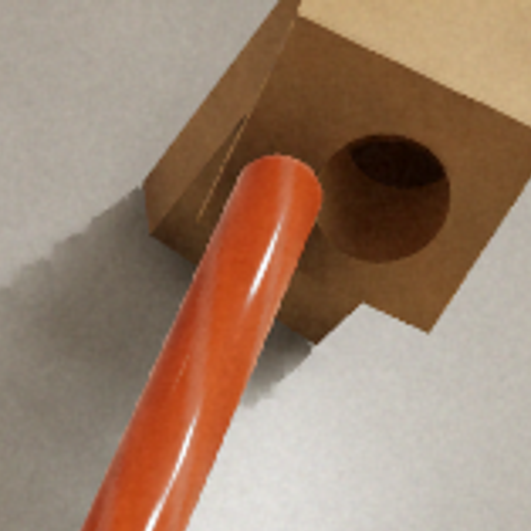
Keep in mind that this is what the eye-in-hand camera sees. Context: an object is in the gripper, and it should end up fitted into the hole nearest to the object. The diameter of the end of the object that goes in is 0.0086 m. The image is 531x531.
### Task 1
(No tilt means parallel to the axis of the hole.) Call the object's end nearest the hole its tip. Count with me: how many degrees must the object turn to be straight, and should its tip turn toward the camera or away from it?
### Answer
13.3 degrees, away from the camera.

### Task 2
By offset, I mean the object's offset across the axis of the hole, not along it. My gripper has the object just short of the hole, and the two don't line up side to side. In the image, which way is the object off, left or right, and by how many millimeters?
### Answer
Left, 9.6 mm
